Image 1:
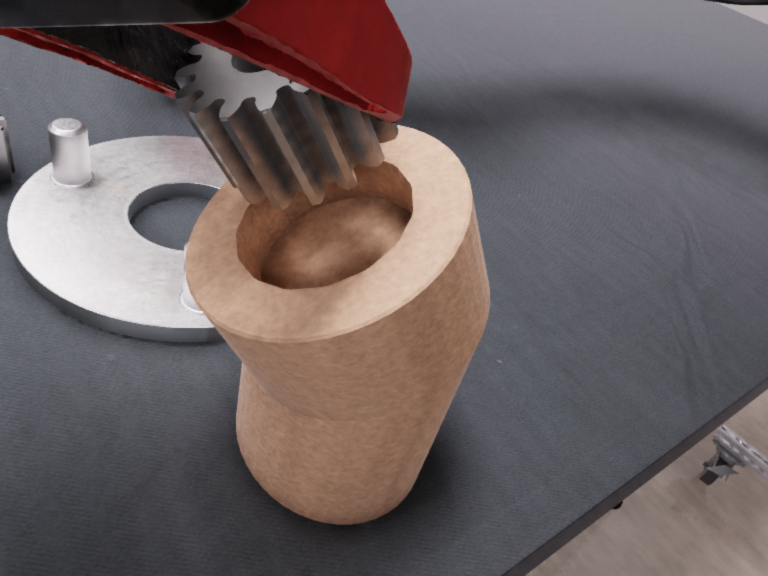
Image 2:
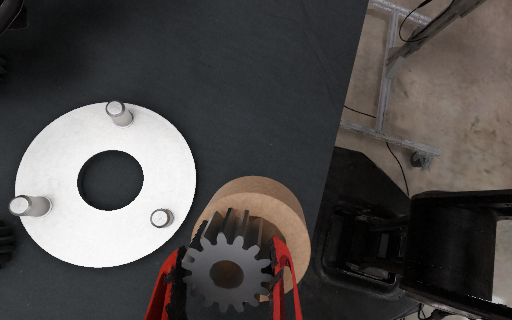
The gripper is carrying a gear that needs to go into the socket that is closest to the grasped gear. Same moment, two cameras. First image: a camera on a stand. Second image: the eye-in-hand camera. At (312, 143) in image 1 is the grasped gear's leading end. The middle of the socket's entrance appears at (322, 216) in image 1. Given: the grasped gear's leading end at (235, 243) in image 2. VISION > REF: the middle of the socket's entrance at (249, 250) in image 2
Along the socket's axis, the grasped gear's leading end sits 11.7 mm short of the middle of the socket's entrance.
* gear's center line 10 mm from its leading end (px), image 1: (296, 109)
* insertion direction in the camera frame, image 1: [0.24, 0.61, 0.75]
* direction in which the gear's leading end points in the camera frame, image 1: [0.28, 0.57, 0.77]
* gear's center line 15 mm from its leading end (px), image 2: (230, 260)
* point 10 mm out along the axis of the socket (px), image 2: (248, 260)
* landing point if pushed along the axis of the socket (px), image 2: (238, 233)
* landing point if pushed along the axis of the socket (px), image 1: (328, 180)

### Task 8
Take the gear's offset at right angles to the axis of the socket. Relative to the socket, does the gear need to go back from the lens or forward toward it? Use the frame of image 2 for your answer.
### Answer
Back from the lens, 9.0 mm.

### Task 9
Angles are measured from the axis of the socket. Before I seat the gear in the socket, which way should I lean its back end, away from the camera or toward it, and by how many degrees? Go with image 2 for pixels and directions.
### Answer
Toward the camera, by 3 degrees.

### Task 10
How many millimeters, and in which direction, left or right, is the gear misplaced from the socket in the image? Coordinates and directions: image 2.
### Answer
8.9 mm, left

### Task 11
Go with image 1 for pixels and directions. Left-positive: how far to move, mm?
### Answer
4.7 mm
